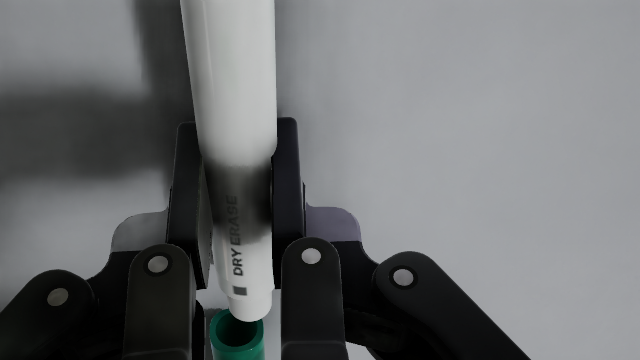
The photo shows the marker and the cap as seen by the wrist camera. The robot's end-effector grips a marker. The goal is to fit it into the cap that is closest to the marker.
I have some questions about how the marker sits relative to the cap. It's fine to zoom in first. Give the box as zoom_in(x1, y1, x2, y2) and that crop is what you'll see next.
zoom_in(170, 130, 400, 360)
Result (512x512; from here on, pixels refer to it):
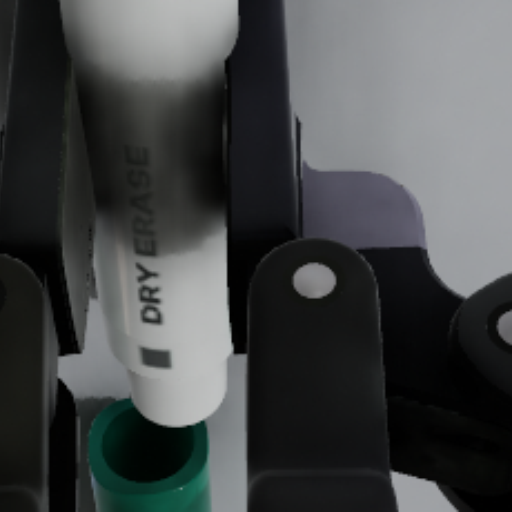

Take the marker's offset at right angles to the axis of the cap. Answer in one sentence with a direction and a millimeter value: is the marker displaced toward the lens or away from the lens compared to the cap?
It is displaced 8.1 mm toward the lens.
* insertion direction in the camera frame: [-0.03, 0.73, 0.68]
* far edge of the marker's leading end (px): (174, 351)
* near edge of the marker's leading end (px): (182, 430)
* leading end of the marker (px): (178, 389)
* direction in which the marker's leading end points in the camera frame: [-0.03, 0.73, 0.68]

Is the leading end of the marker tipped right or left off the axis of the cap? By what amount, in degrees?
0°
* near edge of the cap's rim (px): (151, 482)
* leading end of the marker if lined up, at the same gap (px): (138, 347)

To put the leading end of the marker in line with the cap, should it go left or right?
left
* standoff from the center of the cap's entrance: 23.4 mm
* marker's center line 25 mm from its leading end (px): (169, 270)
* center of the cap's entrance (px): (148, 442)
